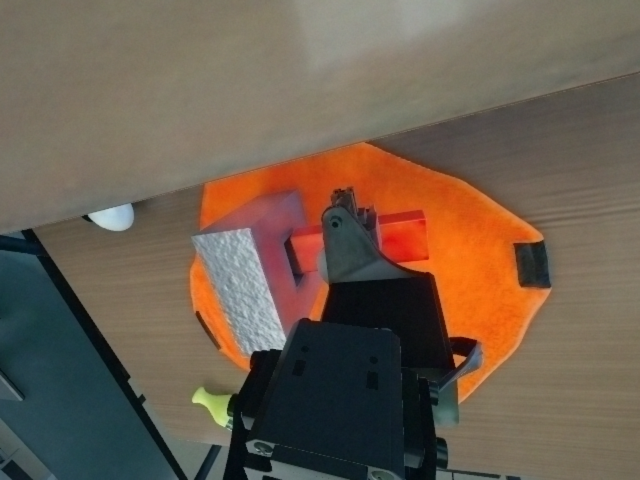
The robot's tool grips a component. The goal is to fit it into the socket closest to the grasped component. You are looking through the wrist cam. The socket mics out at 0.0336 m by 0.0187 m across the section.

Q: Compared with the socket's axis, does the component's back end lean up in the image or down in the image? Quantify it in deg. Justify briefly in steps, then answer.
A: Leading end at (297, 250)
50 mm back along its center line: (368, 241)
If it were straight, that would be at (368, 243)
The difference has a component of 1.2 px up in the image
At about 1.52 px/mm, that's 1.2 / 1.52 = 0.8 mm
Its back end leans asin(0.8 / 50) = 1° that way, so its leading end points down in the image
So: Up, 1°

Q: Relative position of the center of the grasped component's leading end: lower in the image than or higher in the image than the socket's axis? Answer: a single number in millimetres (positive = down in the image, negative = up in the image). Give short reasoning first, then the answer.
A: Leading end at (297, 250), socket at (294, 259)
Gap along the axis ≈ 0.7 mm
Pushed straight in, it lands at (296, 250)
Its miss has a component of 8.6 px up in the image
Scale that way ≈ 1.43 px/mm
Offset = 8.6 / 1.43 = 6.0 mm
So: -6.0

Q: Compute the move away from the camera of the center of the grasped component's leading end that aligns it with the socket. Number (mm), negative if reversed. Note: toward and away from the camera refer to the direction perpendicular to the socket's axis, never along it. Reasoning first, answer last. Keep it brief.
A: Leading end at (297, 250), socket at (294, 259)
Gap along the axis ≈ 0.7 mm
Pushed straight in, it lands at (296, 250)
Its miss has a component of 3.0 px farther from the camera
Scale that way ≈ 0.55 px/mm
Offset = 3.0 / 0.55 = 5.5 mm
So: -5.5

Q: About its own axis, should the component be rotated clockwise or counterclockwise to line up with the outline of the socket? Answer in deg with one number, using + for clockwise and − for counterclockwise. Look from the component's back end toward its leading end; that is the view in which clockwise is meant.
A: 5

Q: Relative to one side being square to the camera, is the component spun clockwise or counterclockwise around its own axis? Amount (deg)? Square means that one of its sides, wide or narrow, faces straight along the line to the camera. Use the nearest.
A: Counterclockwise, 28°
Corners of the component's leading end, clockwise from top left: (294, 227), (305, 262), (300, 273), (288, 237)
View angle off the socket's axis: 67°
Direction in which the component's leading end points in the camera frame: [-0.95, 0.13, 0.27]
